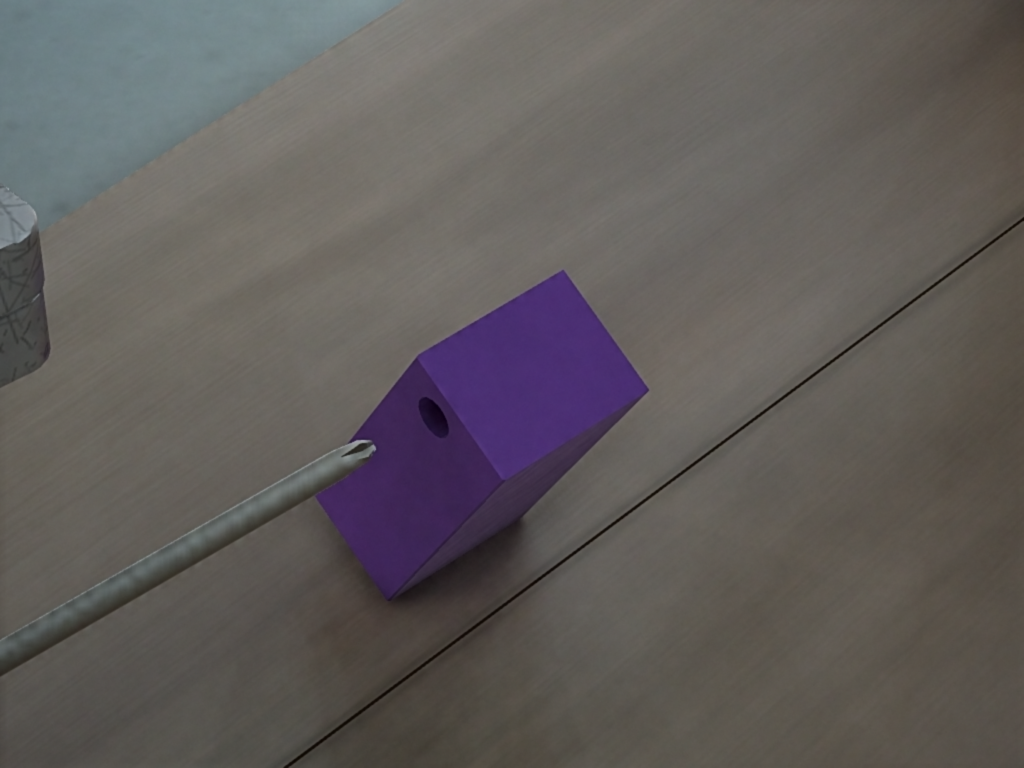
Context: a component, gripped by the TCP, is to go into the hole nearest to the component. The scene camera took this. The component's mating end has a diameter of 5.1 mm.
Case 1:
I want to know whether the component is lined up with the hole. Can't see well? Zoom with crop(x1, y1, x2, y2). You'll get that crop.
crop(220, 310, 480, 570)
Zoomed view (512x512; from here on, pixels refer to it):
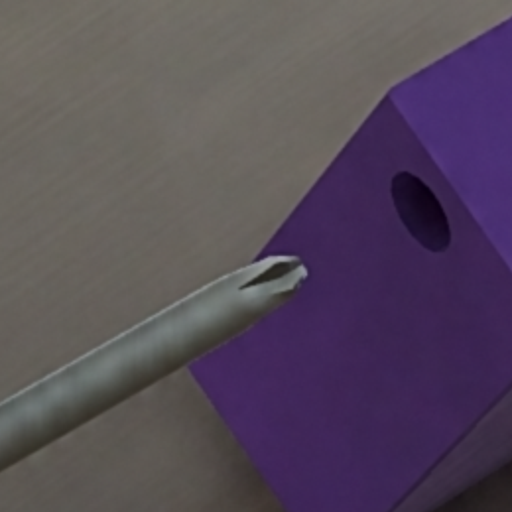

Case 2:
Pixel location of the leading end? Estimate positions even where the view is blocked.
(301, 264)

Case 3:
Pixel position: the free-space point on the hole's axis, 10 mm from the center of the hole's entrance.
(334, 263)

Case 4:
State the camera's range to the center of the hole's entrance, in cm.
51.4 cm

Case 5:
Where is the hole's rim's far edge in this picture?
(402, 222)

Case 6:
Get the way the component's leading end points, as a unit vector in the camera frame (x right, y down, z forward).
[0.76, -0.44, 0.48]

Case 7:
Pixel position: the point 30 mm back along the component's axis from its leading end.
(28, 421)

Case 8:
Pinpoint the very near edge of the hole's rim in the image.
(438, 201)

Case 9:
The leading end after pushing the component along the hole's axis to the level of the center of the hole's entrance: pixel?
(416, 196)

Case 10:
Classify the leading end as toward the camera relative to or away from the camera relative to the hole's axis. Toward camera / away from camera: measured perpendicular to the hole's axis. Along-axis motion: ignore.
toward

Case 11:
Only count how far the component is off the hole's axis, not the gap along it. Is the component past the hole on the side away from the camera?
No

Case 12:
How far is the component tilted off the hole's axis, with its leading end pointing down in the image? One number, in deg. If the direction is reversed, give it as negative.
1

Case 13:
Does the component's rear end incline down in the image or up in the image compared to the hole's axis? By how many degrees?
up, 1°

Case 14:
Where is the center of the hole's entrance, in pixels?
(420, 212)

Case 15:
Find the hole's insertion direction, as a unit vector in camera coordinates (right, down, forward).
[0.75, -0.45, 0.48]
